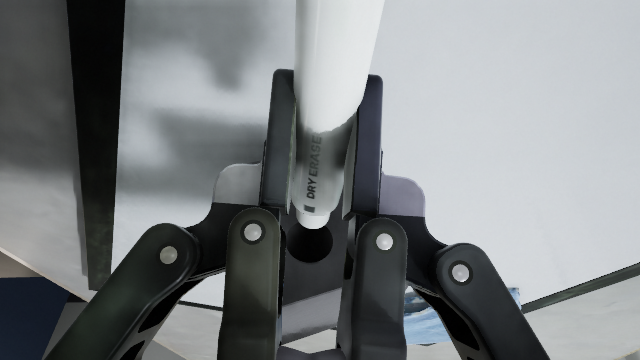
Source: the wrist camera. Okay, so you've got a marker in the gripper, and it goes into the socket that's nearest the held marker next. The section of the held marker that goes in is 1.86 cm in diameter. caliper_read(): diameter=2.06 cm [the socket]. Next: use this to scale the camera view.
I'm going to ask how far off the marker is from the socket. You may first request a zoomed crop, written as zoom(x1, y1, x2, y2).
zoom(170, 60, 410, 300)
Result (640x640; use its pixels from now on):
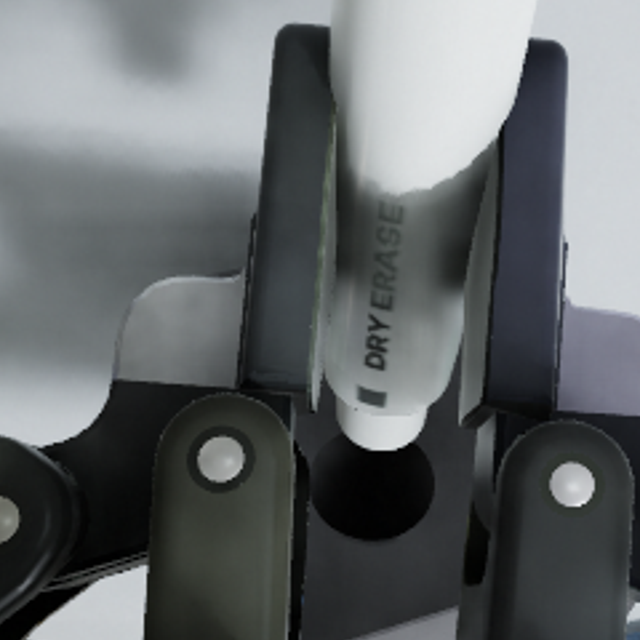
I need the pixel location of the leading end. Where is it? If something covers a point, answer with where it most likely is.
(380, 414)
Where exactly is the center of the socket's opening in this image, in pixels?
(371, 481)
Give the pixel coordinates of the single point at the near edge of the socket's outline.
(366, 540)
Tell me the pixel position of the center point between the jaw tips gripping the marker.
(417, 76)
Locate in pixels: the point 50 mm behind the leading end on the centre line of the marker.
(409, 179)
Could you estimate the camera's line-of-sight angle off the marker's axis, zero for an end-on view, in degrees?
31 deg
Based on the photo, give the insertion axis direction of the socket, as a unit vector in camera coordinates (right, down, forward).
[-0.06, 0.60, 0.80]
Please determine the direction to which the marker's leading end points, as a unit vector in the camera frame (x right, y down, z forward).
[-0.08, 0.59, 0.80]
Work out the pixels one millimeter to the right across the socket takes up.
6.2
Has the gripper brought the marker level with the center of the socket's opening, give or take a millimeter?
no
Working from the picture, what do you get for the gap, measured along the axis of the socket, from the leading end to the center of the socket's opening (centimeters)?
1.78 cm
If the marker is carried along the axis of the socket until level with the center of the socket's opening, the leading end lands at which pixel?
(375, 471)
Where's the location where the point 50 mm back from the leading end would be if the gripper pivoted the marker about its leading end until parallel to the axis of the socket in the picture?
(402, 178)
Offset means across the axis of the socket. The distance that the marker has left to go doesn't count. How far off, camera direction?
1.9 mm too far from the camera.
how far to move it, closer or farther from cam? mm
closer, 1.9 mm
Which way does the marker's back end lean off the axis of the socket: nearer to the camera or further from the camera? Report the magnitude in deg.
0 deg
